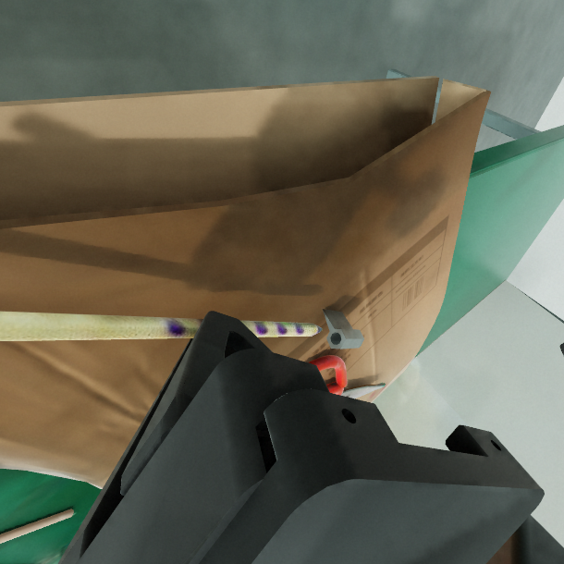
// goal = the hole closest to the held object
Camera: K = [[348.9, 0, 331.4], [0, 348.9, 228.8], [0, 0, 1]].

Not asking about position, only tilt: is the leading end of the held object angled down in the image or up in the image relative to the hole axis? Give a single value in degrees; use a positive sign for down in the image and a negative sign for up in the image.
-1
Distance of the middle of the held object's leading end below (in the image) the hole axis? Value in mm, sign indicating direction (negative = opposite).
-5.2
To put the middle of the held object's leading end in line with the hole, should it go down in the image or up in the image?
down
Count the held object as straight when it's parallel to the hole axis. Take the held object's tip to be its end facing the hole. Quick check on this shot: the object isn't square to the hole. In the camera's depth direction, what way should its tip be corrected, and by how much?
Away from the camera, 3°
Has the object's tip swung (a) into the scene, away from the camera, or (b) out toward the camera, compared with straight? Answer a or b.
b
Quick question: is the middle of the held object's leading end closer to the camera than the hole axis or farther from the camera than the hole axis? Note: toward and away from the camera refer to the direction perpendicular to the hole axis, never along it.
closer
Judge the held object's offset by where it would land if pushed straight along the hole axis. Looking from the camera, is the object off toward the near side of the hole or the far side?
Near side
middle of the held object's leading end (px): (321, 329)
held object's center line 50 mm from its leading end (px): (266, 329)
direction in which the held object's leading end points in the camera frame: [0.51, 0.24, 0.83]
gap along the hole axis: 28.3 mm
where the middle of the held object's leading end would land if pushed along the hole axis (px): (341, 330)
